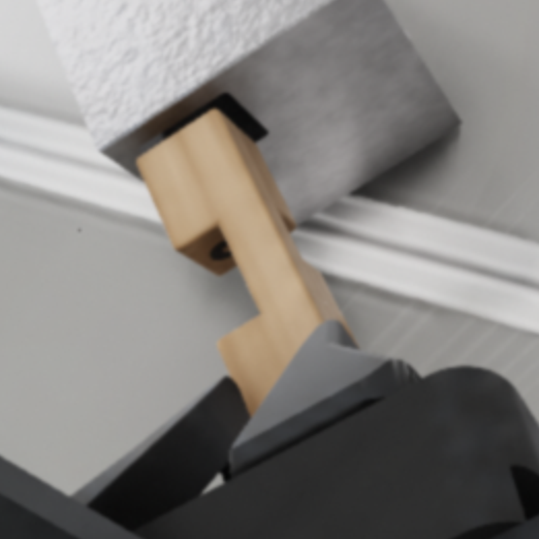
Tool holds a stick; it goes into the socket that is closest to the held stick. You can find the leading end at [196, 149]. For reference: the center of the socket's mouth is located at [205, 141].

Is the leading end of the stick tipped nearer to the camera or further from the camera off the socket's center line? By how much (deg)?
0°

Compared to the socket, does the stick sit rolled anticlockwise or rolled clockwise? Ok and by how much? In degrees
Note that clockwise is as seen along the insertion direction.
0°

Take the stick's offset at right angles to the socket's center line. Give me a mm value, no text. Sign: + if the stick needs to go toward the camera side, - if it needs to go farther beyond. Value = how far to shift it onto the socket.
-4.0

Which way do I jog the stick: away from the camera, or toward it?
away

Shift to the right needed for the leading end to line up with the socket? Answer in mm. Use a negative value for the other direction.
2.4
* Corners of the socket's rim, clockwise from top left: [136, 149], [226, 90], [270, 133], [186, 186]
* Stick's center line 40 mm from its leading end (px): [278, 323]
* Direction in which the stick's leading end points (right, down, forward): [-0.40, -0.80, 0.45]
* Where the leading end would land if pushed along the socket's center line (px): [189, 135]
